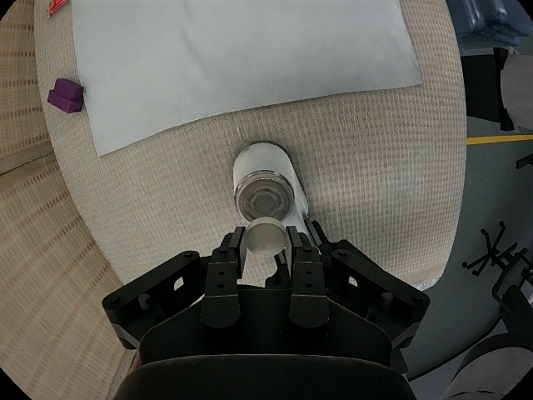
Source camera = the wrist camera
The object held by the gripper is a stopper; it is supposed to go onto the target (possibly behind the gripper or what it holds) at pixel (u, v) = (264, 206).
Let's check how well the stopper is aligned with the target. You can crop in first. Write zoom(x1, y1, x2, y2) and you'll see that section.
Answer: zoom(220, 170, 320, 270)
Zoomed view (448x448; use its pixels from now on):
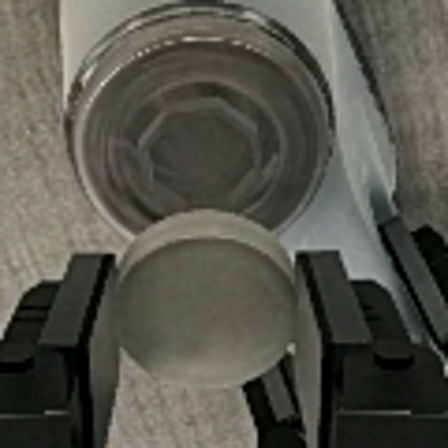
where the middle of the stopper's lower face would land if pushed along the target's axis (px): [202, 197]
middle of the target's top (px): [201, 165]
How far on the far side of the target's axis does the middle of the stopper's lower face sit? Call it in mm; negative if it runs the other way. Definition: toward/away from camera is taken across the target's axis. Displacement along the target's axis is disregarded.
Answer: 6.9
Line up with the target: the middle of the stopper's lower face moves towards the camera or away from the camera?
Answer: towards
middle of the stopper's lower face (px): [205, 290]
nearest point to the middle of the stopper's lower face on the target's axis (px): [204, 254]
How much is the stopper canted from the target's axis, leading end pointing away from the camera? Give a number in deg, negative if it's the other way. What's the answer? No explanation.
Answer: 0
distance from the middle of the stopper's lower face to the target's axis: 6.9 mm
